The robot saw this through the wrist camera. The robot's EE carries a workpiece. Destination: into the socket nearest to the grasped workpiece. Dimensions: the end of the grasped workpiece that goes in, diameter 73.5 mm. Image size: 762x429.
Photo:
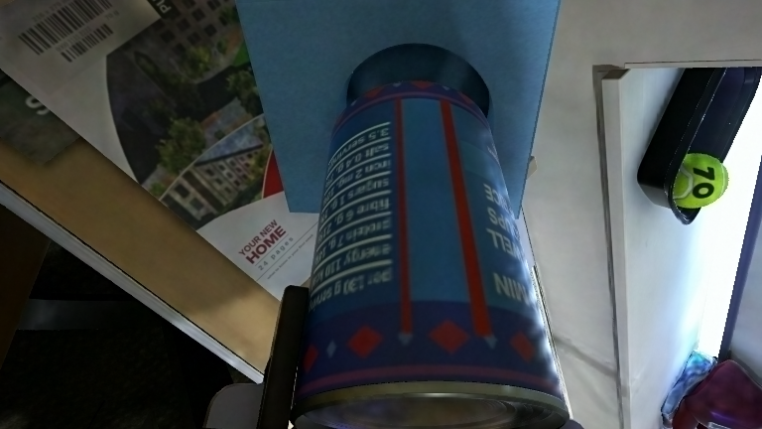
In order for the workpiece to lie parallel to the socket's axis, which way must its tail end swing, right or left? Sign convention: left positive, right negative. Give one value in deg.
+8.7

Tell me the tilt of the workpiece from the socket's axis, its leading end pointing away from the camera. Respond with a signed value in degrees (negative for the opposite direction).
-14.1

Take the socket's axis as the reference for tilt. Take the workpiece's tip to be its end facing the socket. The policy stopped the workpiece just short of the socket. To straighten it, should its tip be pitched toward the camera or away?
Its tip should be pitched away from the camera.

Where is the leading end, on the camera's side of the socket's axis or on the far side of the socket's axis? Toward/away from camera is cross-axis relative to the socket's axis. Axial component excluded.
Far side

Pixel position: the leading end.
(409, 150)

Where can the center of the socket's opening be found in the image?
(412, 127)

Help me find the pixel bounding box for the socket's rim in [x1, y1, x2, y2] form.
[336, 43, 494, 193]

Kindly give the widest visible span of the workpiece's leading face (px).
160

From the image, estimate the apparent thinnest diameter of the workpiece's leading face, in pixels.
121

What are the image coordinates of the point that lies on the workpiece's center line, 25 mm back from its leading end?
(411, 190)

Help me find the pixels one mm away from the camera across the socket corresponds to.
1.9

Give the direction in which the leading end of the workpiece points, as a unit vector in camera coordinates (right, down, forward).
[0.01, -0.78, 0.62]

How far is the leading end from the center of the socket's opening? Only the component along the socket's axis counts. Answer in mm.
17.5 mm

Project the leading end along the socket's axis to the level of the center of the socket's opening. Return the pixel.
(412, 135)

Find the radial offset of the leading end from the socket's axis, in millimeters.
3.8
